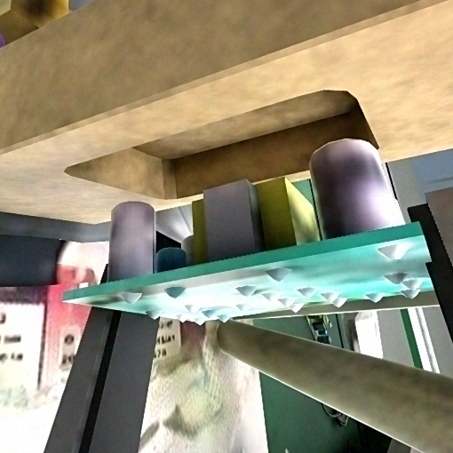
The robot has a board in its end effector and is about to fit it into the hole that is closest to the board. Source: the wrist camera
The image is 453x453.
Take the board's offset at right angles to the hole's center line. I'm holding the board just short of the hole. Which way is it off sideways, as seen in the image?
Right.

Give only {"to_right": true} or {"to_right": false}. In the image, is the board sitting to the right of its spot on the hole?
{"to_right": true}

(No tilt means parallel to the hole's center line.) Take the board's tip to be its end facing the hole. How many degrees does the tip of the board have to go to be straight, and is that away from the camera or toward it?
9.9°, toward the camera

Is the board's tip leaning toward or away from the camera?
It's leaning away from the camera.

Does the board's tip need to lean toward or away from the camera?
It needs to lean toward the camera.

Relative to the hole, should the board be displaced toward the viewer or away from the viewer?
Toward the viewer

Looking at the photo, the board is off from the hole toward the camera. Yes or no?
No

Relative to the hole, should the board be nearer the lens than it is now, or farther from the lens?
Nearer
